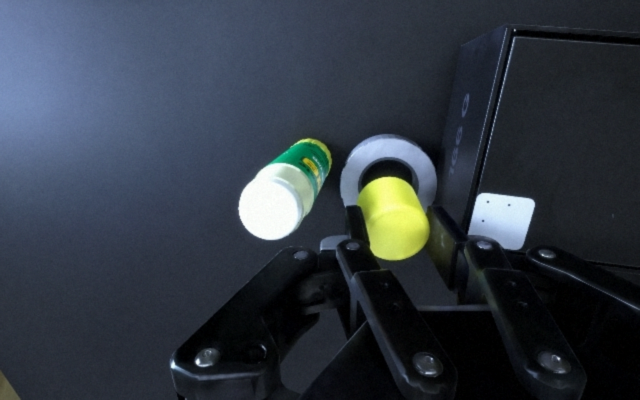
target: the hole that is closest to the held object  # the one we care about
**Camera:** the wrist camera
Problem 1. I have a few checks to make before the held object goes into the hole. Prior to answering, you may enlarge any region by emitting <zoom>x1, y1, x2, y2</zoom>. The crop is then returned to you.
<zoom>320, 130, 460, 270</zoom>
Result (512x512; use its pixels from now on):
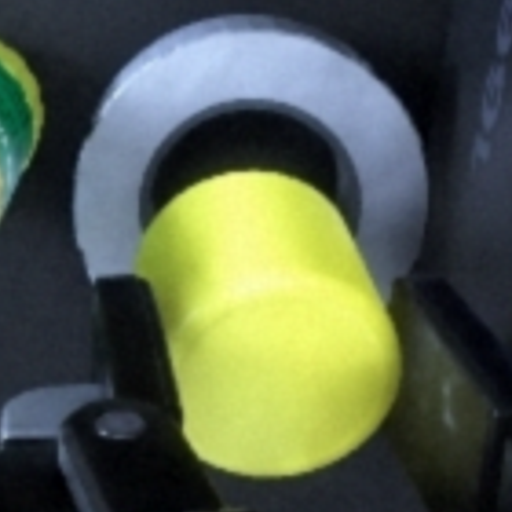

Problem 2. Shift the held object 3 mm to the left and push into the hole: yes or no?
No. That move goes the wrong way. Swing the held object's tail end 7° to the left and 12° toward the top of the picture, pivoting on its leading end. Shift the held object 3 mm to the right. Then slide it straight in.
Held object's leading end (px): [243, 268]
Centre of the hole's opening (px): [248, 207]
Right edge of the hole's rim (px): [350, 210]
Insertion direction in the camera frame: [0.12, -0.29, 0.95]
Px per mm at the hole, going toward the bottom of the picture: 5.7
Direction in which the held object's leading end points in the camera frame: [0.01, -0.48, 0.88]
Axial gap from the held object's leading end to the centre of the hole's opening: 38 mm
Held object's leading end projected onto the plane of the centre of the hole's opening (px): [231, 201]
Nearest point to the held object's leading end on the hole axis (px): [263, 275]
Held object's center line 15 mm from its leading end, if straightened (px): [249, 302]
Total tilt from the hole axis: 13°
